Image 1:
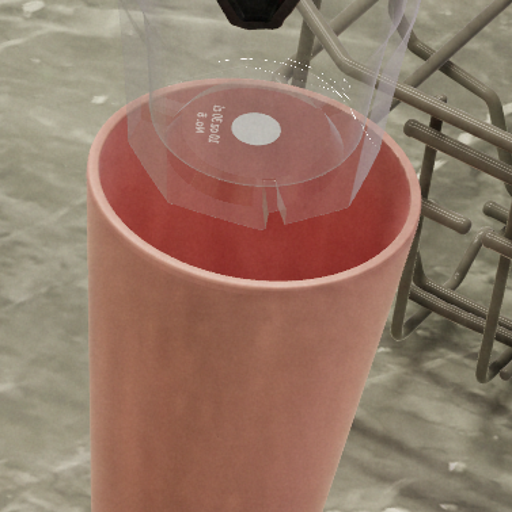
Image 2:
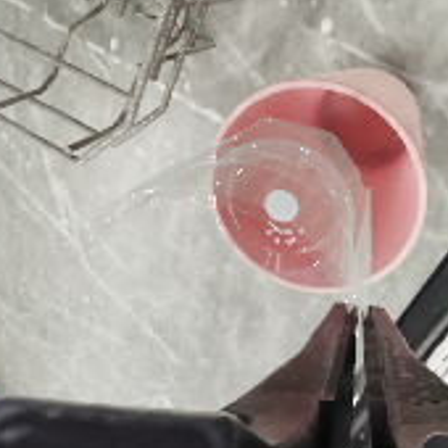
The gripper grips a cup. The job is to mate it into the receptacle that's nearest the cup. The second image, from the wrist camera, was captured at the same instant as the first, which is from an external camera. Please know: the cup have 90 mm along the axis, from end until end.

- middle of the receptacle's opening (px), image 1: (255, 179)
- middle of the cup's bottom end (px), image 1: (254, 146)
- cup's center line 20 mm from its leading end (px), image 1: (260, 89)
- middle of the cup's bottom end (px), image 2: (285, 199)
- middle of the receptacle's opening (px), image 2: (311, 193)
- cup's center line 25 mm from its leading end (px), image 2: (268, 228)
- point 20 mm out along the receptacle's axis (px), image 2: (297, 213)
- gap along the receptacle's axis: 3.2 mm
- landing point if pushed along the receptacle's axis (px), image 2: (287, 196)
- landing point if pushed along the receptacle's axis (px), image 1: (252, 156)
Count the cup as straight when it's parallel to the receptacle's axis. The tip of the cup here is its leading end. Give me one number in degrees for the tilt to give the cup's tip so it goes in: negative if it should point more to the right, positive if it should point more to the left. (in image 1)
+2°
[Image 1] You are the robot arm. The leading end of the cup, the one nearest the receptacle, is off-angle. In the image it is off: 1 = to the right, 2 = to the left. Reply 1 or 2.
1
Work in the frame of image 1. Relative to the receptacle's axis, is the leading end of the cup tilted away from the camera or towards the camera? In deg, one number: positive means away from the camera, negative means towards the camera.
3
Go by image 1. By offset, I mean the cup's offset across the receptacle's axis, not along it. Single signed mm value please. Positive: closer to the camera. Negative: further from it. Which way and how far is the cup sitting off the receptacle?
-9.8
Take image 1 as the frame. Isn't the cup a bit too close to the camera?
No
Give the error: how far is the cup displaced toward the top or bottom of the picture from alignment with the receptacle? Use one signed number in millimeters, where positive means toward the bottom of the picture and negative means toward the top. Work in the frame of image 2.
+1.7 mm
